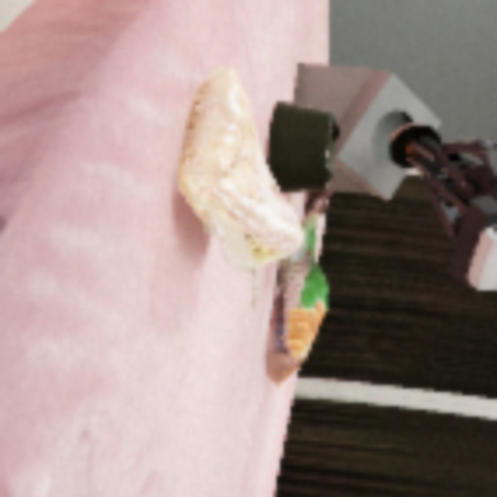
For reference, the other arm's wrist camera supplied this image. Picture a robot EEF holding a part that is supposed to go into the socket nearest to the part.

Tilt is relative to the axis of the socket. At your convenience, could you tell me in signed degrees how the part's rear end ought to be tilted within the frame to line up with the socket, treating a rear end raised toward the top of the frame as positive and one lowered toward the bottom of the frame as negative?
+22°

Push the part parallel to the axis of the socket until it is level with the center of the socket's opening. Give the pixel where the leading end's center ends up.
(394, 136)

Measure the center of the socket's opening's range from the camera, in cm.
96.5 cm

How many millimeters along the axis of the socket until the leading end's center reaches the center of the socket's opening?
Unclear from this far: about 0 to 68 mm. A closer look would settle it.

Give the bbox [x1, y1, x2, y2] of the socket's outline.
[372, 110, 414, 163]

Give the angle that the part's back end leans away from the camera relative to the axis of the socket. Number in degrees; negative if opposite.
-14

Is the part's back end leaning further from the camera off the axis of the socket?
no

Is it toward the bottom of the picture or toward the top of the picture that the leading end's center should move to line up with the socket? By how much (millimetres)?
Unclear from this view: probably between 13 mm up and 5 mm down. I'd look again from closer, or from another side.

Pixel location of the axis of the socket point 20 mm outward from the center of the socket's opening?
(406, 140)

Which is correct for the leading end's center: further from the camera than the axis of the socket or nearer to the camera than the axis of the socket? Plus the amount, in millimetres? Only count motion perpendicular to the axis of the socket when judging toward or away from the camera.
Can't tell exactly from this view: probably between 13 mm nearer and 10 mm further. A closer look or another angle would help.

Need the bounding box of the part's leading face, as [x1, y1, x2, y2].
[389, 122, 432, 160]

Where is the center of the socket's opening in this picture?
(393, 136)

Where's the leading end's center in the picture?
(411, 141)
